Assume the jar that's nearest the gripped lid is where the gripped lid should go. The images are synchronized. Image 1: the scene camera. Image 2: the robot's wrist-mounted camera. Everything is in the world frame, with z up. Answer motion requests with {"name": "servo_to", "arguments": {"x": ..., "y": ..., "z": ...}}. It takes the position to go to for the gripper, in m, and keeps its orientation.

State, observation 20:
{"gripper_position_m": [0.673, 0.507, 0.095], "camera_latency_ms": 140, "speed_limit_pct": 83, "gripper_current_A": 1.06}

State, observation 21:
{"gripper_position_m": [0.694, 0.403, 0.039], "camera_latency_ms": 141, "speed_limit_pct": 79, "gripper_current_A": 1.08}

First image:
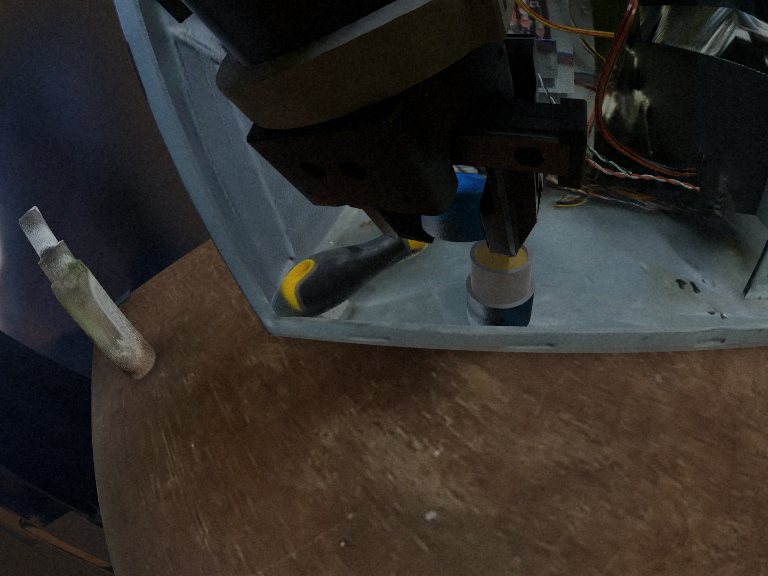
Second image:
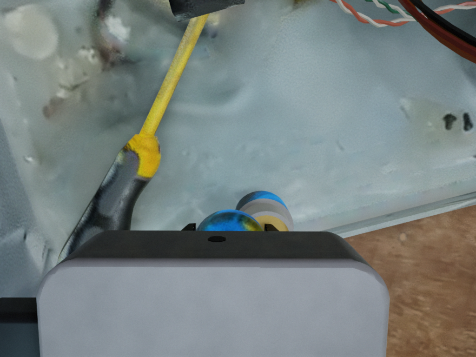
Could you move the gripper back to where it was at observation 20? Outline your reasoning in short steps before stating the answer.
Now at [0.694, 0.403, 0.039]
Move by [-0.021, 0.104, 0.056]
x: 0.694 - 0.021 = 0.673
y: 0.403 + 0.104 = 0.507
z: 0.039 + 0.056 = 0.095
Final answer: {"name": "servo_to", "arguments": {"x": 0.673, "y": 0.507, "z": 0.095}}
